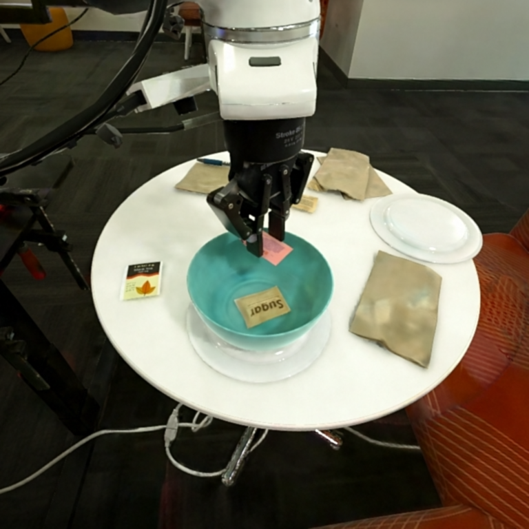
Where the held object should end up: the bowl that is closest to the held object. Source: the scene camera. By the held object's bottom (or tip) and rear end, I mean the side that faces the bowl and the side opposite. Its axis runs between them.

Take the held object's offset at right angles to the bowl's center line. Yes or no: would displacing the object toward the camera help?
Yes

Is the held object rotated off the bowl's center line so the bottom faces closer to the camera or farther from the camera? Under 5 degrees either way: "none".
none
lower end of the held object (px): [266, 248]
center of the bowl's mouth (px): [260, 273]
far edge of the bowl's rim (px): [263, 227]
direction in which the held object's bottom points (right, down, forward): [-0.03, 0.69, 0.72]
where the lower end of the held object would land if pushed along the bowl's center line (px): [265, 253]
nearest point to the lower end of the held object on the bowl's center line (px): [260, 268]
